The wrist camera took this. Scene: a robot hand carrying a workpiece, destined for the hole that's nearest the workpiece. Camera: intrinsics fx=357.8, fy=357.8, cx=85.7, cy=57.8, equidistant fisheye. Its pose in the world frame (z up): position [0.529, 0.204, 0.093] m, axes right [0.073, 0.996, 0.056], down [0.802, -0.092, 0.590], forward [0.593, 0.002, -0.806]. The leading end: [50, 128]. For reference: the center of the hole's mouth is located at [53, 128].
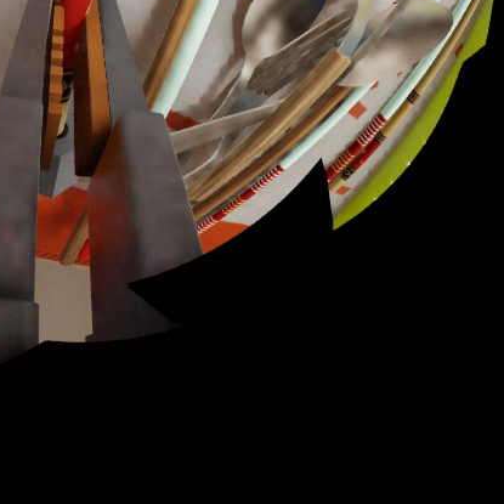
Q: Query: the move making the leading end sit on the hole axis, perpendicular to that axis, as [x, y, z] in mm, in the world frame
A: [0.2, 1.0, -2.7]

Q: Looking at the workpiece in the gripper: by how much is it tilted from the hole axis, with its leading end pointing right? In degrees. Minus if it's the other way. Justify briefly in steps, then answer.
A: Leading end at [50, 128]
30 mm back along its center line: [68, 34]
If it were straight, that would be at [67, 35]
The difference has a component of 1.7 px right
At about 4.61 px/mm, that's 1.7 / 4.61 = 0.4 mm
Its rear end leans asin(0.4 / 30) = 1° that way, so its leading end points left
Answer: -1

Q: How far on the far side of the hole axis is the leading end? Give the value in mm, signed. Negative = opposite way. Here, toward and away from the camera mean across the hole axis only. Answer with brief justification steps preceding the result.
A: Leading end at [50, 128], hole at [53, 128]
Gap along the axis ≈ 2.5 mm
Pushed straight in, it lands at [49, 135]
Its miss has a component of 7.5 px toward the camera
Scale that way ≈ 2.65 px/mm
Offset = 7.5 / 2.65 = 2.8 mm
Answer: -2.8

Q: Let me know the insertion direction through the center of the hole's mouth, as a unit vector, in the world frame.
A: [0.97, -0.25, 0.00]

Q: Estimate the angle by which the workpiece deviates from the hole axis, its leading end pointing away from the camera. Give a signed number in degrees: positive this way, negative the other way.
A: -1

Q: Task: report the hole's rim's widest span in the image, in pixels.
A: 30 px

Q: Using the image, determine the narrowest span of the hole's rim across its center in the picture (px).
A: 22 px

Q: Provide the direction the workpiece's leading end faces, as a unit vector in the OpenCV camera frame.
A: [-0.19, 0.81, 0.56]

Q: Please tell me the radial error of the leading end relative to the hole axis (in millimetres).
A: 2.9 mm
